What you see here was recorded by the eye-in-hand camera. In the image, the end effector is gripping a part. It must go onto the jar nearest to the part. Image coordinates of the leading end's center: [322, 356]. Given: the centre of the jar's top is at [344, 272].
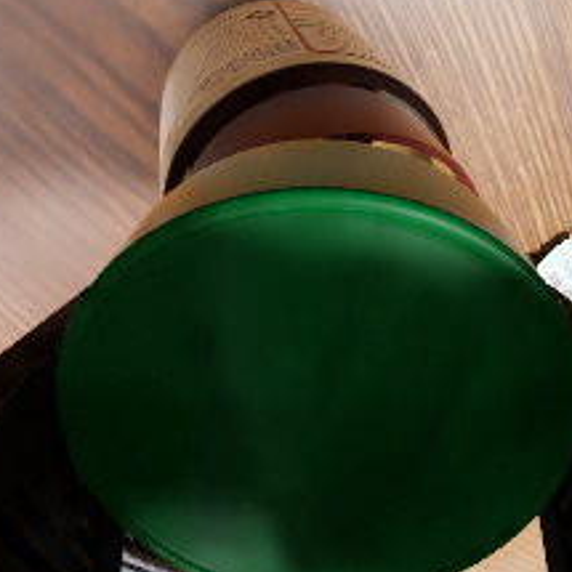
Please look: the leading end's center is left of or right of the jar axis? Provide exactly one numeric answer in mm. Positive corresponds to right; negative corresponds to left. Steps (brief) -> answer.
Leading end at [322, 356], jar at [344, 272]
Gap along the axis ≈ 23.2 mm
Pushed straight on, it lands at [291, 264]
Its miss has a component of 46.3 px left
Scale that way ≈ 5.38 px/mm
Offset = 46.3 / 5.38 = 8.6 mm
Answer: -8.6

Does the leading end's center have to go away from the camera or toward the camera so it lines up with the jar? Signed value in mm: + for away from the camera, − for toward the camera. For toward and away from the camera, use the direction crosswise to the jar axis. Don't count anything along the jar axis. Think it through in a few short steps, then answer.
Leading end at [322, 356], jar at [344, 272]
Gap along the axis ≈ 23.2 mm
Pushed straight on, it lands at [291, 264]
Its miss has a component of 26.1 px toward the camera
Scale that way ≈ 4.0 px/mm
Offset = 26.1 / 4.0 = 6.5 mm
Answer: +6.5

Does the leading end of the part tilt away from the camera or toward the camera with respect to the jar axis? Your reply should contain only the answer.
away

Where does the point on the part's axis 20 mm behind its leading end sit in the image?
[320, 437]

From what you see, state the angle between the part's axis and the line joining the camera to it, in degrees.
32°

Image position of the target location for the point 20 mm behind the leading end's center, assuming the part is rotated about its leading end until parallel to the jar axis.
[360, 461]
